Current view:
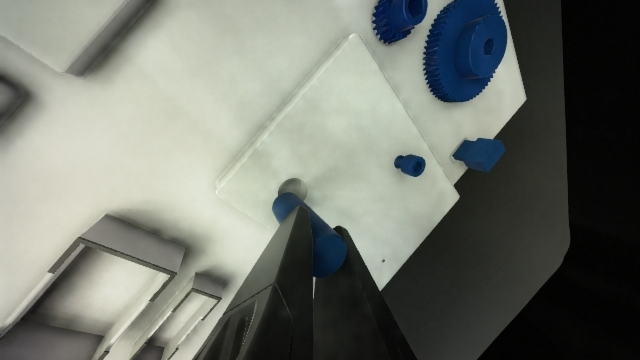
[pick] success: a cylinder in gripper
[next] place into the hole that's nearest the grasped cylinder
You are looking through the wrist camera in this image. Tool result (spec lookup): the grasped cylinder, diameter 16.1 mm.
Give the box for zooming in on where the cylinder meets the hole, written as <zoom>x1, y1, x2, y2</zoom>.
<zoom>210, 140, 380, 310</zoom>
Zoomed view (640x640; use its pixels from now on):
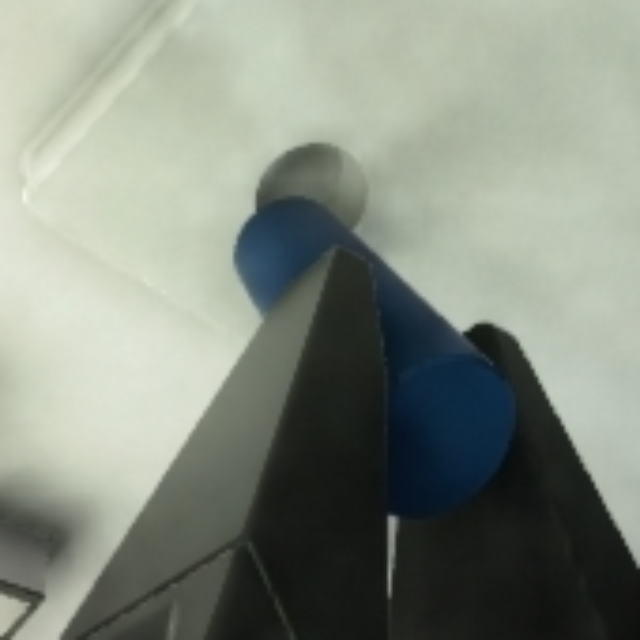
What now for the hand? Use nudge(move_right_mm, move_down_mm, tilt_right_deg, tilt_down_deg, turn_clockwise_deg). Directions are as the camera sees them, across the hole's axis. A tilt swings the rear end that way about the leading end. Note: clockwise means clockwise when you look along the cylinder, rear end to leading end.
nudge(4.6, -6.1, -3, 4, 0)
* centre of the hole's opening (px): (313, 198)
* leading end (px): (289, 249)
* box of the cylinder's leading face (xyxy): [233, 195, 342, 302]
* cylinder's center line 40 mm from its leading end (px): (399, 388)
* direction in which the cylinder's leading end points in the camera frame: [-0.41, -0.23, 0.88]
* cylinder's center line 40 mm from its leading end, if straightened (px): (382, 417)
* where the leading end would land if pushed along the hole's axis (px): (284, 241)
